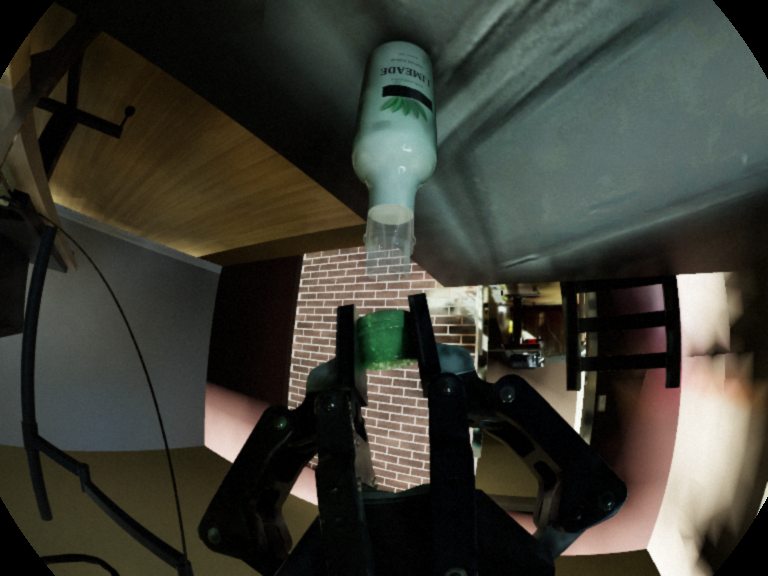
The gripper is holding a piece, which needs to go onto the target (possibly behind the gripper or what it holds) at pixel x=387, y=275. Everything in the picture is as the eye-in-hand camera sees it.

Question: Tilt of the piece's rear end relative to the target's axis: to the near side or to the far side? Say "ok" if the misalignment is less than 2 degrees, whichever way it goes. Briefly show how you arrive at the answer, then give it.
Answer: If it were straight, the piece would be seen about 83° from end-on
It's seen about 72° from end-on
Its rear end leans 83 - 72 = 11° to the near side, so its leading end points to the far side
Answer: near side
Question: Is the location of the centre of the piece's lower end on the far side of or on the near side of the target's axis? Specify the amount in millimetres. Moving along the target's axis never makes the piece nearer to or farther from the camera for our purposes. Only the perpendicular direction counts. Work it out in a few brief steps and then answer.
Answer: Leading end at [384, 320], target at [387, 275]
Gap along the axis ≈ 21.8 mm
Pushed straight on, it lands at [387, 270]
Its miss has a component of 5.1 px to the near side
Scale that way ≈ 0.6 px/mm
Offset = 5.1 / 0.6 = 8.5 mm
Answer: near side, 8.5 mm
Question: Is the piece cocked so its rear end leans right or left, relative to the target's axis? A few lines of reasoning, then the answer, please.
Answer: Leading end at [384, 320]
10 mm back along its center line: [387, 342]
If it were straight, that would be at [382, 343]
The difference has a component of 4.7 px right
At about 2.4 px/mm, that's 4.7 / 2.4 = 2.0 mm
Its rear end leans asin(2.0 / 10) = 12° that way, so its leading end points left
Answer: right
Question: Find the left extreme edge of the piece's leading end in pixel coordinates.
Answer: [354, 323]
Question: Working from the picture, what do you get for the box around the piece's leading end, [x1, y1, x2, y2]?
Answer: [355, 309, 413, 329]
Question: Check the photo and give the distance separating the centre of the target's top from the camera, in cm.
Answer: 14.1 cm
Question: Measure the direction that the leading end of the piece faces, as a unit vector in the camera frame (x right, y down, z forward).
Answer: [-0.14, -0.90, 0.41]
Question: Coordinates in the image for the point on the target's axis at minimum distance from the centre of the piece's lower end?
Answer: [384, 322]
